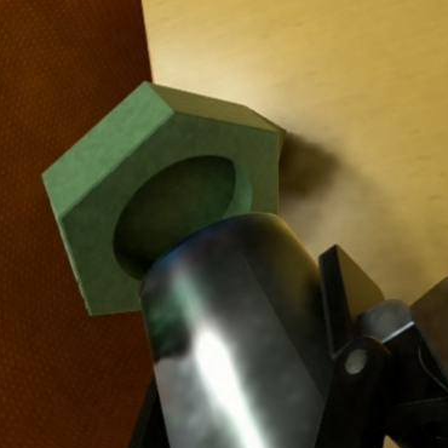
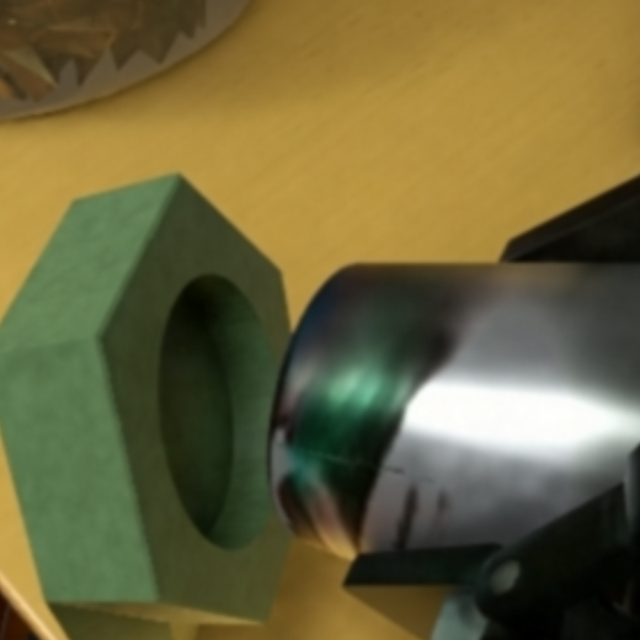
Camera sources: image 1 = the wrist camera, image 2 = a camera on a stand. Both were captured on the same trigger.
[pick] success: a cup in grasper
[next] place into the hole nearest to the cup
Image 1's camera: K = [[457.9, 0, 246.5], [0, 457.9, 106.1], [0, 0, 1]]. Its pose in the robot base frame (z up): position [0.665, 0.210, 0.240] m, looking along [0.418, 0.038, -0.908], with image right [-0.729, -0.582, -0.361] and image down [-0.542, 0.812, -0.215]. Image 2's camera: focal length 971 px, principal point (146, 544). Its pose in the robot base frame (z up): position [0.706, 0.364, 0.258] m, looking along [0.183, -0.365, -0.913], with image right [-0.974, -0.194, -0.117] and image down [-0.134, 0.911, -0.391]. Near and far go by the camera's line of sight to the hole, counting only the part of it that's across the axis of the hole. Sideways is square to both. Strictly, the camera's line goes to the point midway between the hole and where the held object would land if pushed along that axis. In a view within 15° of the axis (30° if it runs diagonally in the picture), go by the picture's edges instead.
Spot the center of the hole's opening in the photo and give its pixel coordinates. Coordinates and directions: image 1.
(188, 221)
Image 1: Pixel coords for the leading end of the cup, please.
(215, 260)
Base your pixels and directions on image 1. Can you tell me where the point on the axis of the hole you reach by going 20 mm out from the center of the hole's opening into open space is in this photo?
(214, 256)
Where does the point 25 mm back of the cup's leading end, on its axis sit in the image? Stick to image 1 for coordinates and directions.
(248, 331)
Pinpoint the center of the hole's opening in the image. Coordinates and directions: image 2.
(228, 413)
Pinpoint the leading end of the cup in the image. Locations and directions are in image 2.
(326, 404)
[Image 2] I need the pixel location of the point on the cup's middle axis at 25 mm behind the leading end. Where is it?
(454, 428)
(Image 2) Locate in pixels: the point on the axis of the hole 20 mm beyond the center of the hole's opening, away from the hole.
(320, 403)
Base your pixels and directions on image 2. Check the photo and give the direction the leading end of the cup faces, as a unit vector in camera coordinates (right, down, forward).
[-0.83, -0.25, 0.50]
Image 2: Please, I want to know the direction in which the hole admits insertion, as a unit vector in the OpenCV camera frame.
[-0.85, 0.03, 0.52]
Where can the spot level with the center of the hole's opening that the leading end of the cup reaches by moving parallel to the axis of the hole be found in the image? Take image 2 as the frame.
(227, 414)
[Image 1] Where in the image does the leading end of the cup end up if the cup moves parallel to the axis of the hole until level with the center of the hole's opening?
(187, 222)
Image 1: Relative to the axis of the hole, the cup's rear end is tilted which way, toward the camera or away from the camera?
away
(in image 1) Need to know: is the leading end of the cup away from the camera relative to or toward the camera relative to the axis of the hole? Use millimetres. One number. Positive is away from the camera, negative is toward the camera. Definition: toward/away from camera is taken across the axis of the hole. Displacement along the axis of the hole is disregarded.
0.1
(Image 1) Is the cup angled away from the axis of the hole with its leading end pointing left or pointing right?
right
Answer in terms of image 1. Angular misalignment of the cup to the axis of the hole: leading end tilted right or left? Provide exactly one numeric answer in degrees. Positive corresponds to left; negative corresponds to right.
-10
